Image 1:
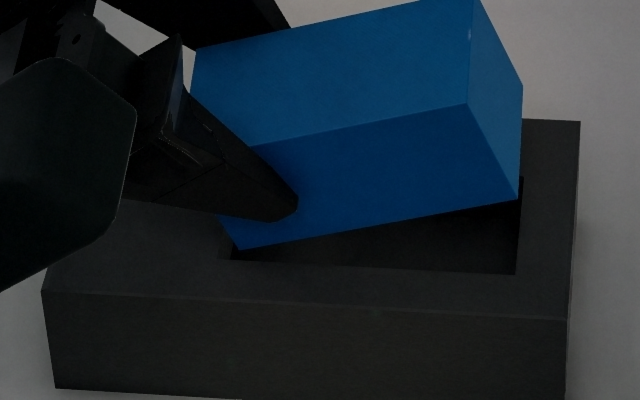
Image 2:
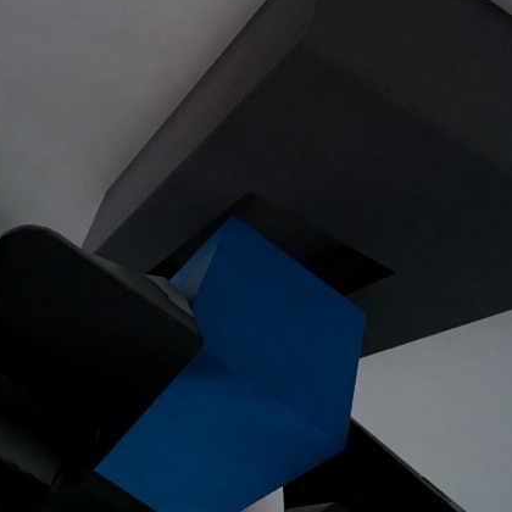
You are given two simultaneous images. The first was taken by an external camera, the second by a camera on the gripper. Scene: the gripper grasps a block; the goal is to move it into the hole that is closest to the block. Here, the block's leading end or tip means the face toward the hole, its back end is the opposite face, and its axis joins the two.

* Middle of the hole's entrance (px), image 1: (372,217)
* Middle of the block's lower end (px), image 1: (381,168)
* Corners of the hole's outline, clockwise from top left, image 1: (238,162), (524,176), (515,275), (216,259)
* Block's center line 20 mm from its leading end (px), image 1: (354,122)
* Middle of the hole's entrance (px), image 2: (239,283)
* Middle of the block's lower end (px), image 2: (207,346)
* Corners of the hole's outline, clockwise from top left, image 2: (123,291), (249,190), (396,272), (233,346)
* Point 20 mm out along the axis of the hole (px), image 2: (219,348)
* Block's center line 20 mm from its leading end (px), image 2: (185,403)
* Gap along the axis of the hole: 20 mm
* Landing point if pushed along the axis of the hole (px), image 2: (227,283)
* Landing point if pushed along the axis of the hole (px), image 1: (382,223)
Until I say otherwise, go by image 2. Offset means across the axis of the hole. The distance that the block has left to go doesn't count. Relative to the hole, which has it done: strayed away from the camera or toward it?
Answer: away
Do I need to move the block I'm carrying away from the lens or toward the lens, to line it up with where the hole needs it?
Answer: I need to move it toward the lens.
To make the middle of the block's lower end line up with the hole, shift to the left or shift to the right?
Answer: Right
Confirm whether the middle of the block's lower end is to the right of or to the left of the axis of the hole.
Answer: Left
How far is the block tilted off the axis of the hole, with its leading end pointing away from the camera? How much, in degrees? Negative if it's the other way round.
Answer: 22
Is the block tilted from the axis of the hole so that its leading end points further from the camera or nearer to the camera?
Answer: Further
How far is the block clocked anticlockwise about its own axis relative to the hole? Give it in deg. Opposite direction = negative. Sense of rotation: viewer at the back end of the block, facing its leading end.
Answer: 0
